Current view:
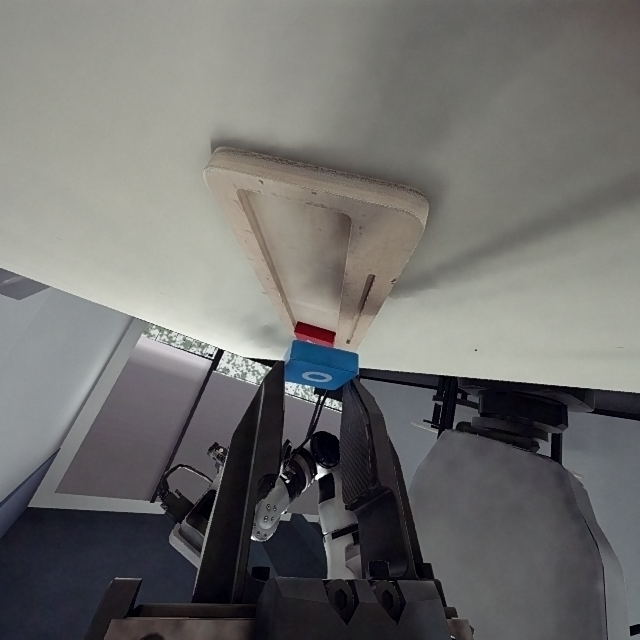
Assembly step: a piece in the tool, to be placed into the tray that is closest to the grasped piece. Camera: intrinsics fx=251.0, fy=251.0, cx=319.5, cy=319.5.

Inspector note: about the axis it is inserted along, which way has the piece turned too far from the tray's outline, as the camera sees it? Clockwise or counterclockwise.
clockwise

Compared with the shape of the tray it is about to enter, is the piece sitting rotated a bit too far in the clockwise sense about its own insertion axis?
Yes

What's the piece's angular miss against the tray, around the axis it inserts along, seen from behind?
18 degrees clockwise

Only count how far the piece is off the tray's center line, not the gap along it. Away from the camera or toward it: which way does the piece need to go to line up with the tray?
toward

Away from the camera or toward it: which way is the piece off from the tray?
away

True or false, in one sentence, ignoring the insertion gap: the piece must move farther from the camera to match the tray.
False, it must not move farther from the camera.

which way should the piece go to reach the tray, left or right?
left

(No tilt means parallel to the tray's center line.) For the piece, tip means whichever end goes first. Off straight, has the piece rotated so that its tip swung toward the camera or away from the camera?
Away from the camera

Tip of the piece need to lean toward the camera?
Yes

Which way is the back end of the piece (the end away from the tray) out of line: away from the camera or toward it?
Toward it

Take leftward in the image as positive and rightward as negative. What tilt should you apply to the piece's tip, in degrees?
-10°

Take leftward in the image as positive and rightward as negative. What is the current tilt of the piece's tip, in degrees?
10°
